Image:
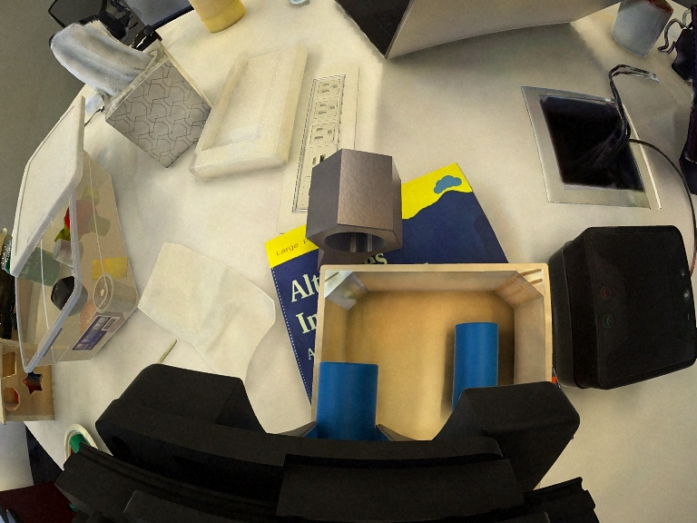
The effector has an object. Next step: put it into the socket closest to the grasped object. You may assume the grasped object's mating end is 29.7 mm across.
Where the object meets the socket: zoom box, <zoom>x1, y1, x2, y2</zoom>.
<zoom>130, 140, 480, 490</zoom>
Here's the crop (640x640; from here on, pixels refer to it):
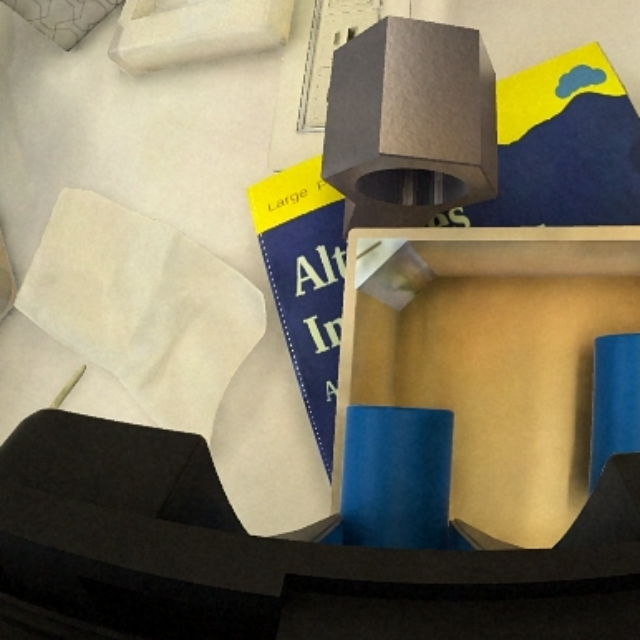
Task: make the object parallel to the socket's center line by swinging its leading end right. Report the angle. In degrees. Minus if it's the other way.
0
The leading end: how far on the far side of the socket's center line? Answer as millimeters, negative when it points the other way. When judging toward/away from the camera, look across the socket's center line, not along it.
-2.3
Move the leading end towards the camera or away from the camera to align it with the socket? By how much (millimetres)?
away, 2.3 mm
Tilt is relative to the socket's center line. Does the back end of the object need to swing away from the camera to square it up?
Yes
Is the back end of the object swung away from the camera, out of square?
No
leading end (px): [400, 407]
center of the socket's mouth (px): [411, 188]
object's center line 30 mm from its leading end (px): [394, 515]
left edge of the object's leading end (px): [345, 404]
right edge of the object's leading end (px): [455, 409]
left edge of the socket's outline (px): [354, 186]
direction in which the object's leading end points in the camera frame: [0.05, -0.94, 0.33]
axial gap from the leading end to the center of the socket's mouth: 63.0 mm
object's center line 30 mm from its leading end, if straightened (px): [395, 513]
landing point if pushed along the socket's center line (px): [410, 186]
